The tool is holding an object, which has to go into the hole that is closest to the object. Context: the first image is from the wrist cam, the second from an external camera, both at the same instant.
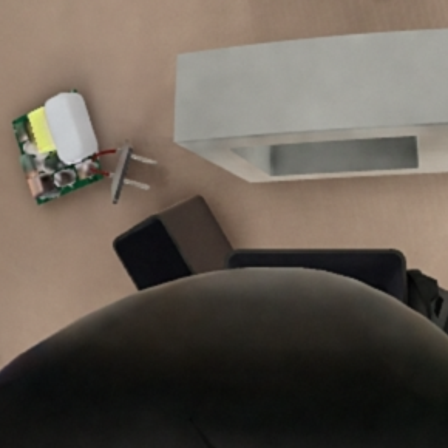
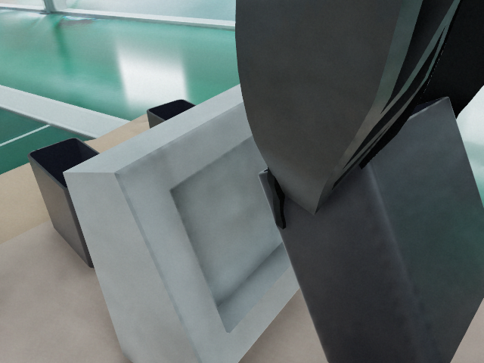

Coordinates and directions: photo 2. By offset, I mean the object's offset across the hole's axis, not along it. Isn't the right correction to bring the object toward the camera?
No

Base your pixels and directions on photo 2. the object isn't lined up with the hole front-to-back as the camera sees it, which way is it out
forward, toward the camera

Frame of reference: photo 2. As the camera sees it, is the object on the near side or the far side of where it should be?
the near side

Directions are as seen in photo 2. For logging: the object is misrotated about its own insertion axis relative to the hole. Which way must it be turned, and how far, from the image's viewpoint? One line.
counterclockwise 9 degrees

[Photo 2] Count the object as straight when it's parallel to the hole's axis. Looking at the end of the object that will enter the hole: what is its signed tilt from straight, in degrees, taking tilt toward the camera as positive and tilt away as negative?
-7°

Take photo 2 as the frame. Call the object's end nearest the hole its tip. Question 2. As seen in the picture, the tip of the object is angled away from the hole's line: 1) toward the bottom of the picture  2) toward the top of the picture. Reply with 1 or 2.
1

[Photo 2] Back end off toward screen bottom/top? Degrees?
Toward screen top, 10°

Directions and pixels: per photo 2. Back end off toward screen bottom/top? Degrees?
Toward screen top, 10°
